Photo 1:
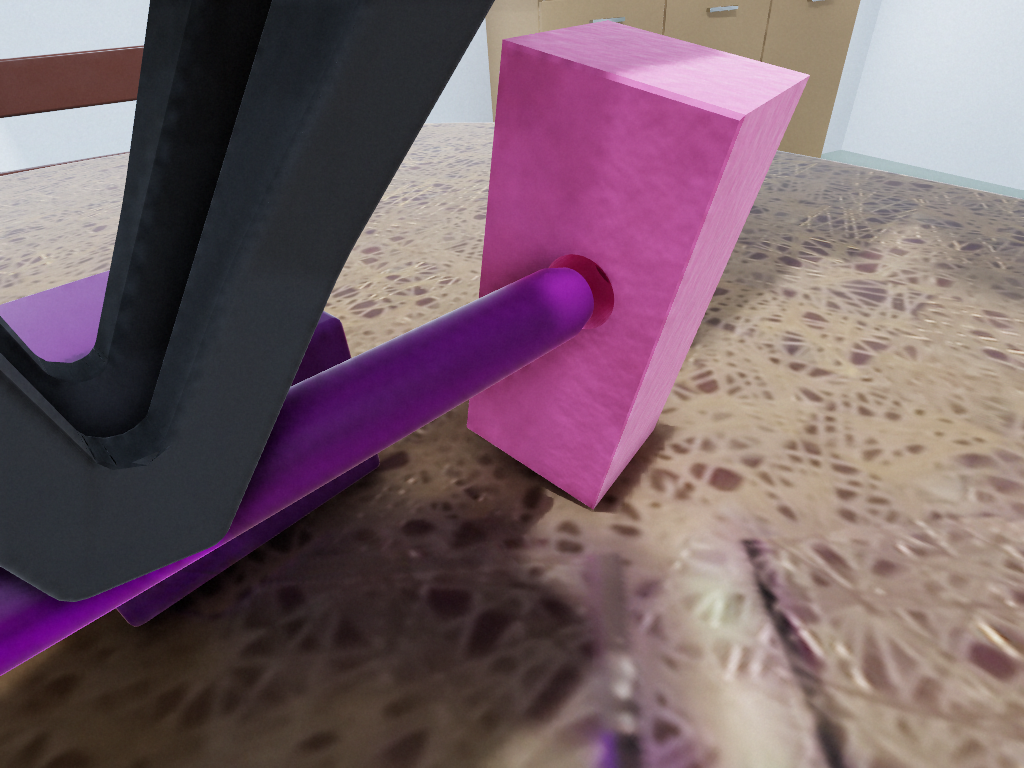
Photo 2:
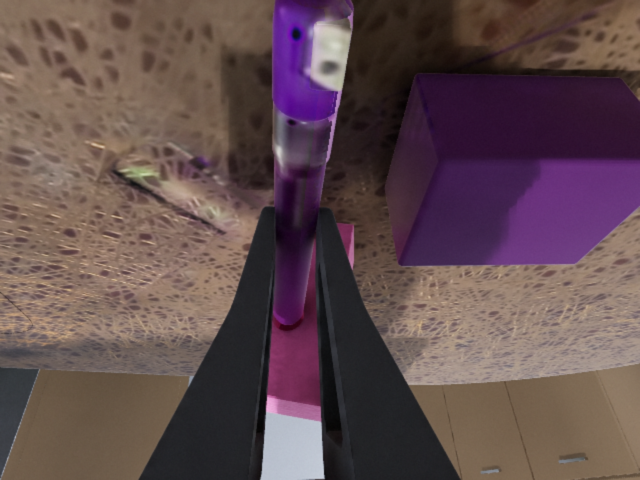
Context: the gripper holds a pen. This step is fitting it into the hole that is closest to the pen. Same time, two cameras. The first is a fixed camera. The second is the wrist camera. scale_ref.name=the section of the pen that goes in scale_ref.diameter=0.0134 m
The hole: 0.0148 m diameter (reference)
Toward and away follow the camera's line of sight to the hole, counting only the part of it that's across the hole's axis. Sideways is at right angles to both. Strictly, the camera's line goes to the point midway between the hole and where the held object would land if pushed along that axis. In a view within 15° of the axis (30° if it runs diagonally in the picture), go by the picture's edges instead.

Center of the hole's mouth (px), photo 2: [287, 315]
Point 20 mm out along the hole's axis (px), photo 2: [280, 295]
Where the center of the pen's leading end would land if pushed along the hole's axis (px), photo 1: [576, 291]
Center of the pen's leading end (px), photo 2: [287, 313]
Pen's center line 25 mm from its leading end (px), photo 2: [290, 287]
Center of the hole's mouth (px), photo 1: [578, 293]
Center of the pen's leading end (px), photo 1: [570, 296]
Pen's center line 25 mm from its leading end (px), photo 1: [465, 352]
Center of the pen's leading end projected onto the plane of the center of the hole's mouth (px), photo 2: [288, 315]

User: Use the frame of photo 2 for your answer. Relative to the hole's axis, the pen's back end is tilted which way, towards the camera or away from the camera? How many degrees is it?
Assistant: 4 deg towards
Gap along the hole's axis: 2.2 mm

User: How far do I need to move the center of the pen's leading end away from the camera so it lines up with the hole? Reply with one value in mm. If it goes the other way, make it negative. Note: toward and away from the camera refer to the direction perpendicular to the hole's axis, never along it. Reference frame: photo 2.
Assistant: 0.2

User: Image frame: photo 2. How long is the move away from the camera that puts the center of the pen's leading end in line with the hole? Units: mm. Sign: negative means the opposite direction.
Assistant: 0.2
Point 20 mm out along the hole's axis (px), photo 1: [515, 342]
